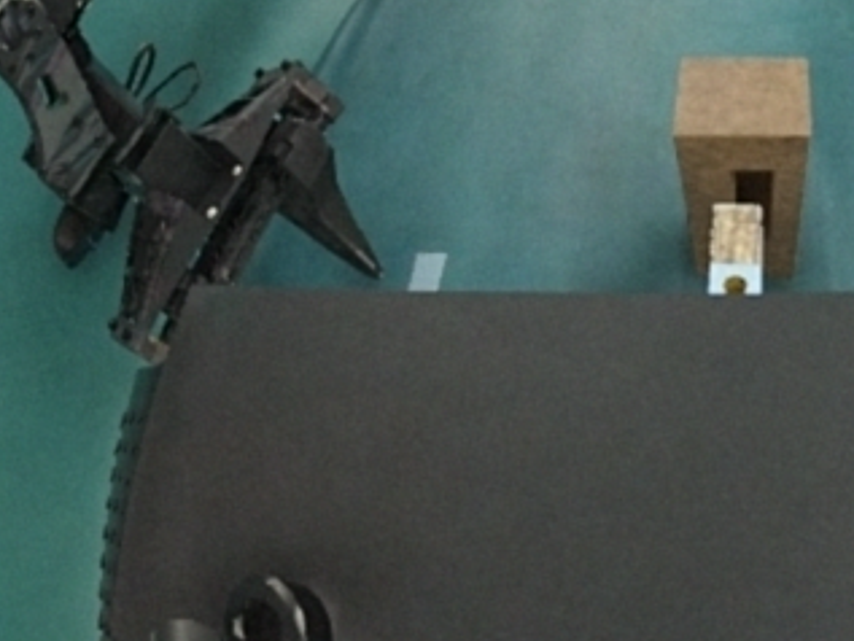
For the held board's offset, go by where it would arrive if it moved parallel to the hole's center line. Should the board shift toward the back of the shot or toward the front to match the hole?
Toward the back
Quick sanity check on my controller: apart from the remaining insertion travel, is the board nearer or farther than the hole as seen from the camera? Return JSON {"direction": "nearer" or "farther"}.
{"direction": "nearer"}
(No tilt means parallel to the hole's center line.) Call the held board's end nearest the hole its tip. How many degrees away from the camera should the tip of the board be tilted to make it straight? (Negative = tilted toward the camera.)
-9°
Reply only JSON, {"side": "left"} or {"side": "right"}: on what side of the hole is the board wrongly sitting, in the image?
{"side": "left"}
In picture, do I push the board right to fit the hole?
Yes
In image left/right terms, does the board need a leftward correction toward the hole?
No
